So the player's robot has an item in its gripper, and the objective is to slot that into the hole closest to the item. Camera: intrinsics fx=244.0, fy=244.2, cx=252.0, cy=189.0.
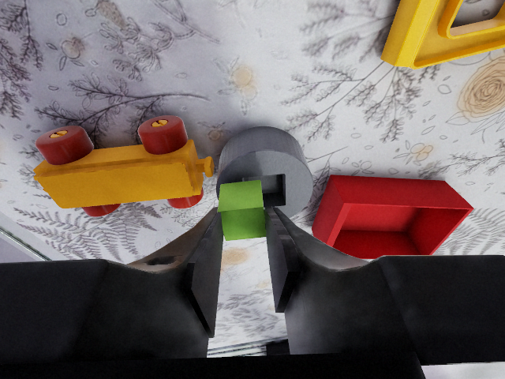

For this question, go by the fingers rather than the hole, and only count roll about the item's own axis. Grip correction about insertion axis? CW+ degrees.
+7.0°
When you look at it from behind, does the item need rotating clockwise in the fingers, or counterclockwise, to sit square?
clockwise
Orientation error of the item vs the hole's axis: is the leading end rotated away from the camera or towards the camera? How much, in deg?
1.0° away
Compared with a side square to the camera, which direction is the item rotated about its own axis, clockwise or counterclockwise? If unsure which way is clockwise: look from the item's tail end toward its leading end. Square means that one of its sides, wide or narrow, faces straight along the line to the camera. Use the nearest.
Counterclockwise
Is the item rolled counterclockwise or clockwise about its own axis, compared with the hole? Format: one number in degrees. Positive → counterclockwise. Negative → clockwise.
0.7
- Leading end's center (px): [243, 196]
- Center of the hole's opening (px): [264, 192]
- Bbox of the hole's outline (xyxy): [241, 173, 285, 209]
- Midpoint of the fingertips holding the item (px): [244, 204]
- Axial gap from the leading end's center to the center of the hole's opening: 4 mm
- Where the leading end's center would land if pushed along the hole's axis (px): [243, 192]
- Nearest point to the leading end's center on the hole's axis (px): [265, 196]
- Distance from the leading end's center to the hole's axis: 14 mm
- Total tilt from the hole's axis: 1.0°
